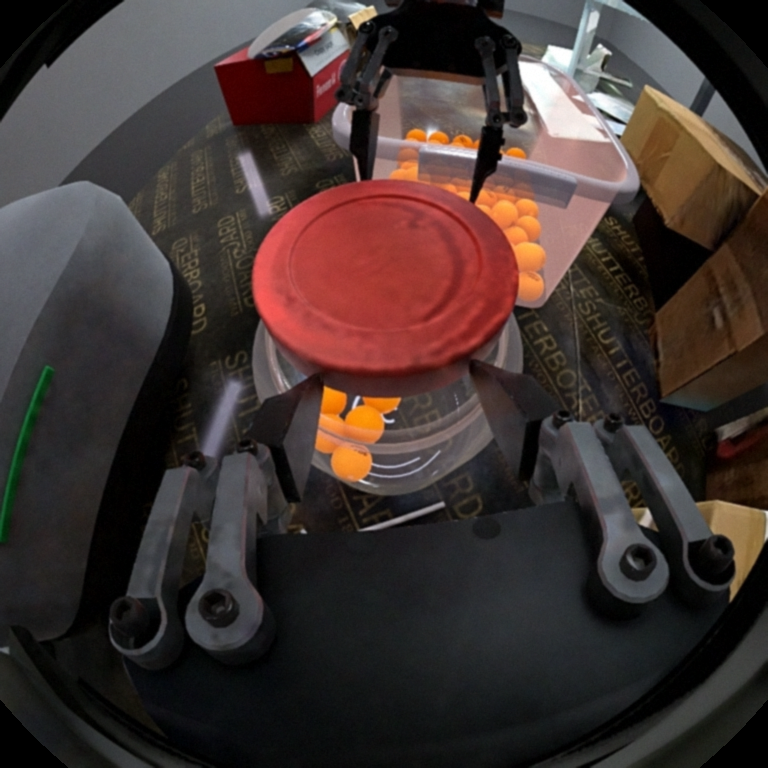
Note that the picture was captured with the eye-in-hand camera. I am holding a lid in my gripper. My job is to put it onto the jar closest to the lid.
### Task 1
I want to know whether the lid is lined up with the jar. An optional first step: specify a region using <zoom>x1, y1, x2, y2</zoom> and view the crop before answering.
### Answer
<zoom>90, 190, 540, 640</zoom>
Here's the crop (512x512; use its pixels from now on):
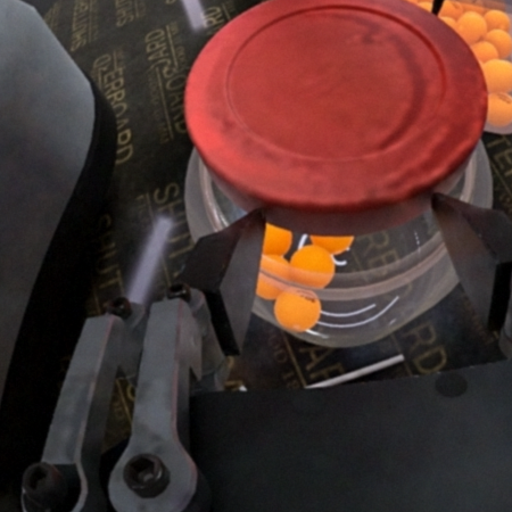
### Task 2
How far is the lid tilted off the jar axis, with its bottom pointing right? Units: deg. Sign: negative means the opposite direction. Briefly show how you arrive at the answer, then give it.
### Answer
Bottom at x=336, y=103
20 mm back along its center line: x=335, y=72
If it were straight, that would be at x=335, y=74
The difference has a component of 0.3 px right
At about 2.45 px/mm, that's 0.3 / 2.45 = 0.1 mm
Its top leans asin(0.1 / 20) = 0° that way
Answer: 0
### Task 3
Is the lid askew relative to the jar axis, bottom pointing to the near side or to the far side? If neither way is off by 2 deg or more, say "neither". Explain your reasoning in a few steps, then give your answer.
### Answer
Bottom at x=336, y=103
20 mm back along its center line: x=335, y=72
If it were straight, that would be at x=335, y=74
The difference has a component of 1.7 px to the far side
At about 1.76 px/mm, that's 1.7 / 1.76 = 1.0 mm
Its top leans asin(1.0 / 20) = 3° that way, so its bottom points to the near side
Answer: near side
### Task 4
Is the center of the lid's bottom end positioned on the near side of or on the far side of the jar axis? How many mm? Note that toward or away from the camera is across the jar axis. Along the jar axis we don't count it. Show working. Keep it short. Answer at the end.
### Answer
Bottom at x=336, y=103, jar at x=336, y=140
Gap along the axis ≈ 17.9 mm
Pushed straight on, it lands at x=336, y=125
Its miss has a component of 14.4 px to the far side
Scale that way ≈ 1.71 px/mm
Offset = 14.4 / 1.71 = 8.4 mm
Answer: far side, 8.4 mm
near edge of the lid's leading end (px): x=340, y=237
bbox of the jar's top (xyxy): [198, 41, 475, 282]
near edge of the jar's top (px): x=341, y=283
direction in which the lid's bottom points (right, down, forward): [0.02, 0.40, 0.92]
